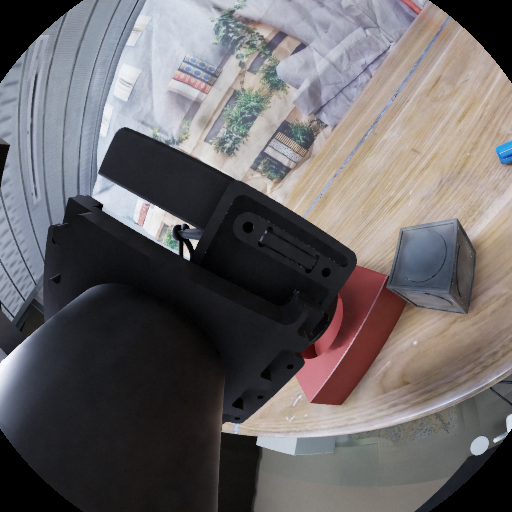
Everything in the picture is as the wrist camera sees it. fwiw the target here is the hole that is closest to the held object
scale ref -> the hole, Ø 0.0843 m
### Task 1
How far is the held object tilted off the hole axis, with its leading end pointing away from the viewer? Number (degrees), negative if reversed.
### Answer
4.4
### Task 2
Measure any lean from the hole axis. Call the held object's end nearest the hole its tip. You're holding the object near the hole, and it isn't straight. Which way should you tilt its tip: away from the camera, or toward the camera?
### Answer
toward
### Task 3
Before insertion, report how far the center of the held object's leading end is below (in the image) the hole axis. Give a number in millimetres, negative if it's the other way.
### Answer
-10.6
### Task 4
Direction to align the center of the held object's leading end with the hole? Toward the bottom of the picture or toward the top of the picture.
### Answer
Down
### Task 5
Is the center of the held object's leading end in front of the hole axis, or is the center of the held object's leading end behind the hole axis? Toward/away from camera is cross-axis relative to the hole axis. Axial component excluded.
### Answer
In front
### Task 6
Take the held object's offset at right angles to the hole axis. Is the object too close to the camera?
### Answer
Yes.
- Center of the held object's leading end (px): [308, 308]
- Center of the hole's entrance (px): [315, 322]
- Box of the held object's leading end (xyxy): [284, 271, 339, 348]
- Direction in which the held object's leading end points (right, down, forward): [0.85, 0.43, 0.30]
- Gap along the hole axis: 29.7 mm
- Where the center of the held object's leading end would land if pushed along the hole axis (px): [330, 317]
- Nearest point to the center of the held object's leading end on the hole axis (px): [294, 314]
